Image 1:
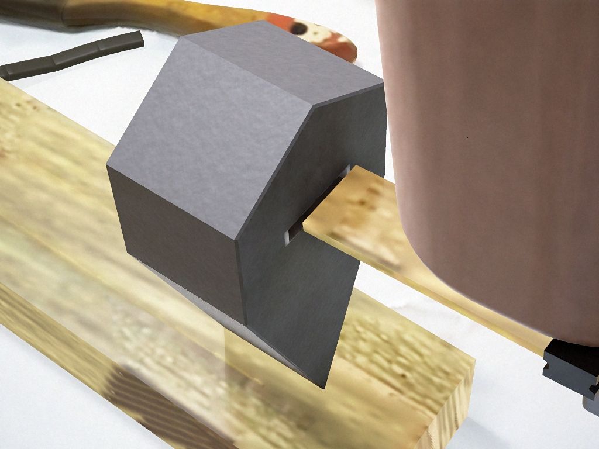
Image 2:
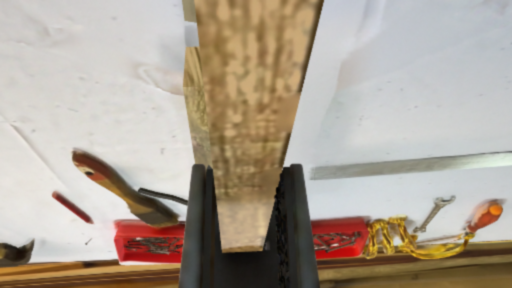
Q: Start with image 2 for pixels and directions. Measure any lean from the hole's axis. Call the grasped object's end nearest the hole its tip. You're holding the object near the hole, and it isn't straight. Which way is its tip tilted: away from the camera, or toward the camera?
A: away
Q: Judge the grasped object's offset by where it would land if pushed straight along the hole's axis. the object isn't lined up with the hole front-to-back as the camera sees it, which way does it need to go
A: back, away from the camera
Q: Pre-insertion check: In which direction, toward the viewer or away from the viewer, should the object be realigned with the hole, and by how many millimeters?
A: Away from the viewer, 3 mm
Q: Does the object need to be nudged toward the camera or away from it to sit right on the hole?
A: Away from it
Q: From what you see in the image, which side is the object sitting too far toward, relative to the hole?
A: The left
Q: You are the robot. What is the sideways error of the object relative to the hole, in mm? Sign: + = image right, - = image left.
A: -2 mm
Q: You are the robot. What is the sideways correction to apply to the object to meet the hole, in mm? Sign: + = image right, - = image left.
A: +2 mm
